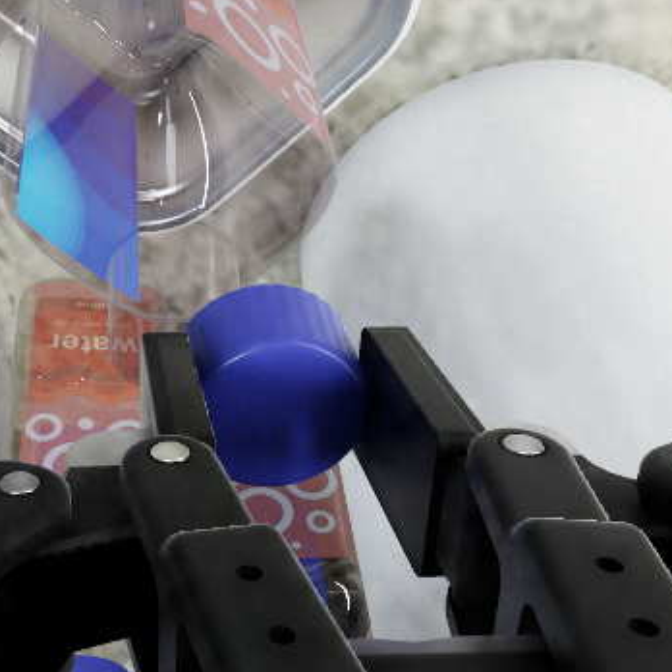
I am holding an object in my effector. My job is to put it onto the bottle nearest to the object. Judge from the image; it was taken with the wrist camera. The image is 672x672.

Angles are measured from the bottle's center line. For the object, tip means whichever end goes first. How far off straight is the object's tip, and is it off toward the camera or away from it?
10°, away from the camera
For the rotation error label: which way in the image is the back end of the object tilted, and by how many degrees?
Right, 4°
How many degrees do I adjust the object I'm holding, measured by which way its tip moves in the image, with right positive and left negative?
4°
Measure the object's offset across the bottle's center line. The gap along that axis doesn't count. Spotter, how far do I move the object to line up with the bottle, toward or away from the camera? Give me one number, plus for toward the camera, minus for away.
-4.2 mm
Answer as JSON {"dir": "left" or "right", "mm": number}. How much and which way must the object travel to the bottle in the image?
{"dir": "left", "mm": 14.7}
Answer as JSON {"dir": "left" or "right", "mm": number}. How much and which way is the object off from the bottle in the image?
{"dir": "right", "mm": 14.7}
